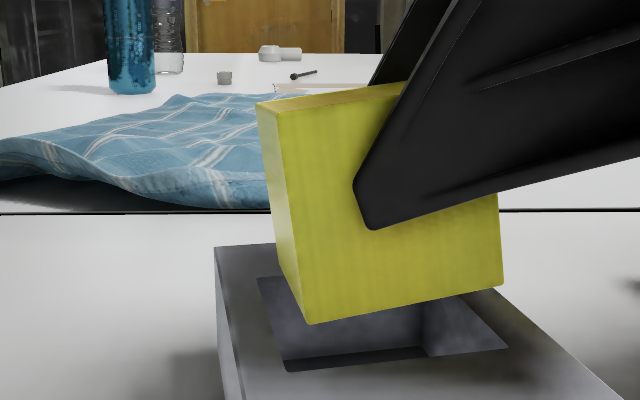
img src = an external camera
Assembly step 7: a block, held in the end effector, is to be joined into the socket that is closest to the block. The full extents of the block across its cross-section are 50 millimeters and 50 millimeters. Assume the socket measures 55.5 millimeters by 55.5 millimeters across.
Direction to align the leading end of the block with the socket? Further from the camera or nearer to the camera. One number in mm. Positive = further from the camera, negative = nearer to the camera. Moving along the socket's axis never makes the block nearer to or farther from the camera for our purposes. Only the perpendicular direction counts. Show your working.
Leading end at (379, 274), socket at (368, 308)
Gap along the axis ≈ 8.9 mm
Pushed straight in, it lands at (378, 304)
Its miss has a component of 5.2 px further from the camera
Scale that way ≈ 1.57 px/mm
Offset = 5.2 / 1.57 = 3.3 mm
So: -3.3
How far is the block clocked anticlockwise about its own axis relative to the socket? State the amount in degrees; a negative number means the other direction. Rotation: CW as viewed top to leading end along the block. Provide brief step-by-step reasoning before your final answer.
Across its leading end, its midline runs from (291, 292) to (464, 258)
Matched to the socket, that would run from (291, 292) to (463, 257)
So it's rolled about 1° clockwise
So: -1
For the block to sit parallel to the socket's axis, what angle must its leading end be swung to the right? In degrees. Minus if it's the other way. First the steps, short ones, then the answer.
Leading end at (379, 274)
50 mm back along its center line: (358, 93)
If it were straight, that would be at (386, 92)
The difference has a component of 28.5 px to the left
At about 3.9 px/mm, that's 28.5 / 3.9 = 7.3 mm
Its top leans asin(7.3 / 50) = 8° that way, so its leading end points to the right
So: -8
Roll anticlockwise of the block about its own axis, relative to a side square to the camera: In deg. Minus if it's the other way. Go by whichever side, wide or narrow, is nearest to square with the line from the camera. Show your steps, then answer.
Across its leading end, its midline runs from (291, 292) to (464, 258)
Square to the camera, that would run from (290, 284) to (471, 264)
So it's rolled about 14° anticlockwise
So: 14
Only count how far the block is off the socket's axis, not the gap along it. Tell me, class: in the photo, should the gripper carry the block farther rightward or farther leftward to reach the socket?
It should carry it farther leftward.
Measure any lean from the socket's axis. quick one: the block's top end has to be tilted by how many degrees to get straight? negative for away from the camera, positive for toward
+3°
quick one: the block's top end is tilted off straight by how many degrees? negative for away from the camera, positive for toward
-3°
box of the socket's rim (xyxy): [255, 264, 510, 372]
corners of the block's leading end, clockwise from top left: (279, 265), (432, 236), (506, 286), (307, 327)
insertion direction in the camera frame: [-0.01, 0.96, 0.28]
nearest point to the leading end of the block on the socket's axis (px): (369, 278)
